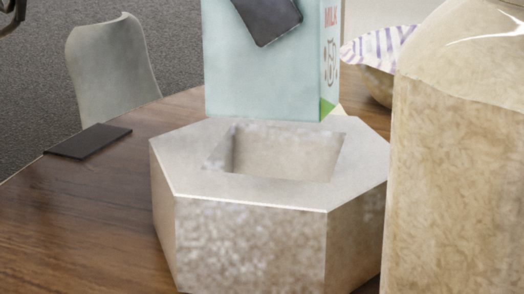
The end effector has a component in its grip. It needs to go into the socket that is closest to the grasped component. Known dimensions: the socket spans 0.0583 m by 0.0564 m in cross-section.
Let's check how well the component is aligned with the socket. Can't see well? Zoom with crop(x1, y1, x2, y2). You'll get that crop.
crop(130, 0, 420, 290)
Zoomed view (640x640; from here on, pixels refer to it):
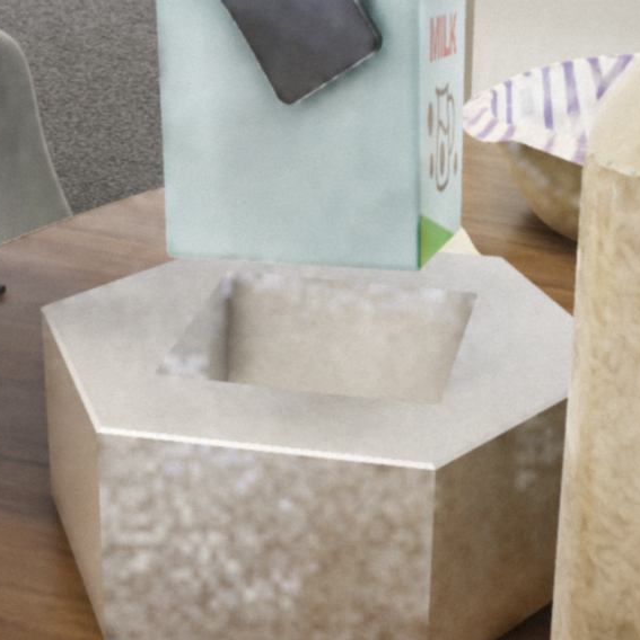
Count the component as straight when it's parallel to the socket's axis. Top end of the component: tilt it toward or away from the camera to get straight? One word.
toward
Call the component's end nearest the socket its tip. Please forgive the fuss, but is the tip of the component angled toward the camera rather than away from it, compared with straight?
Yes
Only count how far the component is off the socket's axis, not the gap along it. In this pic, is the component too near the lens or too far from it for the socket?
Too far
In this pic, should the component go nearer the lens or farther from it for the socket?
Nearer
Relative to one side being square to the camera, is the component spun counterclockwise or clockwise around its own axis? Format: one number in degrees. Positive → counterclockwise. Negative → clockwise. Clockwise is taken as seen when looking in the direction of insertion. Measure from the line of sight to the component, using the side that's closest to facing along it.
-13
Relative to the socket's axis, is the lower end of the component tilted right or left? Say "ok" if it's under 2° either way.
ok
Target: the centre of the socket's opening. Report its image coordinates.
[324, 331]
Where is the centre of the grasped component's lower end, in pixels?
[320, 248]
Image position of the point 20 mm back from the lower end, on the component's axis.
[319, 150]
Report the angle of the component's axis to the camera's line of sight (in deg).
80
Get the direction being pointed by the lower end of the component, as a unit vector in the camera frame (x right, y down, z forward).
[0.01, 0.98, 0.22]
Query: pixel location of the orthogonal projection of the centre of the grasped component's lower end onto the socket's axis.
[325, 255]
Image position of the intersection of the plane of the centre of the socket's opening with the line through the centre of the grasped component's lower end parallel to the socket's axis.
[319, 323]
